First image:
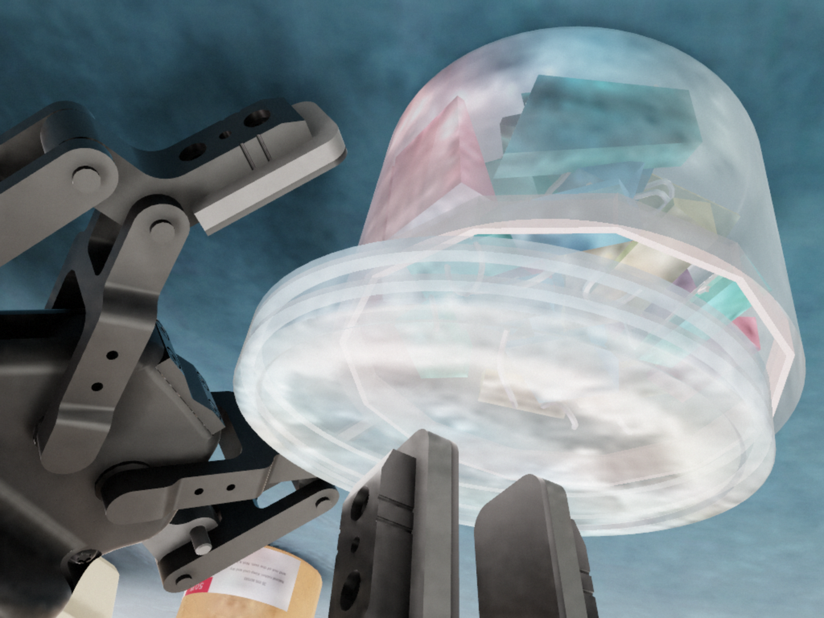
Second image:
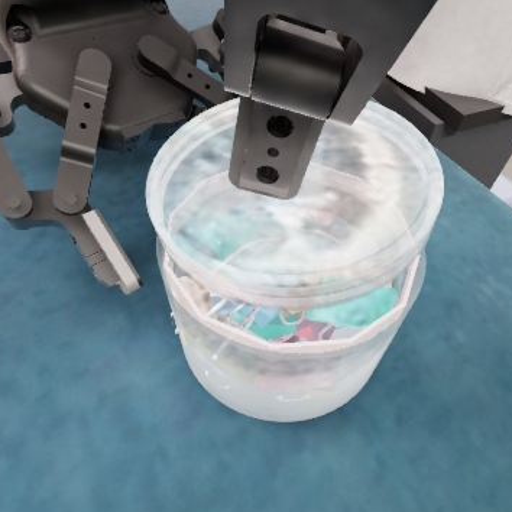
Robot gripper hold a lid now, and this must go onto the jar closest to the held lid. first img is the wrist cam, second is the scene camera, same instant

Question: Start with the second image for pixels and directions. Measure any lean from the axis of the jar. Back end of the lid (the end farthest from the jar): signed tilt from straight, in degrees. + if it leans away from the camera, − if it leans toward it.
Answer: -3°
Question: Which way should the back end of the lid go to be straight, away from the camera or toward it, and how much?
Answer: Away from the camera, 3 degrees.
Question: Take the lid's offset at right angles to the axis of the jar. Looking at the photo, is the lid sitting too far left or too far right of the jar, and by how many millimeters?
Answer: Too far left, 1.7 mm
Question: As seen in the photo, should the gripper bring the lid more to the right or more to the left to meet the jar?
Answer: It should bring it more to the right.
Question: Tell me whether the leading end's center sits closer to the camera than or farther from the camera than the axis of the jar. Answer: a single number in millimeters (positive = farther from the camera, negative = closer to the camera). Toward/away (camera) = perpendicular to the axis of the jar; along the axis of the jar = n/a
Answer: 13.3
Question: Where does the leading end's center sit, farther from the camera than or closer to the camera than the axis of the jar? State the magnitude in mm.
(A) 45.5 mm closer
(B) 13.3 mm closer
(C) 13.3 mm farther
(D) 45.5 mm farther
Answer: C
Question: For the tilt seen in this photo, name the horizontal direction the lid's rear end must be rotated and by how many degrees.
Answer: Right, 6°
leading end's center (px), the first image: [494, 394]
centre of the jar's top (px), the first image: [552, 382]
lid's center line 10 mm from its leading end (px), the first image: [488, 439]
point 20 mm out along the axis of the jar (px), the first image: [547, 465]
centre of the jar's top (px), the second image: [293, 235]
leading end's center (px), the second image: [293, 193]
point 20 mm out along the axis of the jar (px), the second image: [298, 193]
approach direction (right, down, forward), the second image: [-0.08, 0.62, 0.78]
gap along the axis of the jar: 8.9 mm
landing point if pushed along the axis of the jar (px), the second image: [291, 210]
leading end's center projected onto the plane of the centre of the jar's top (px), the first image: [498, 359]
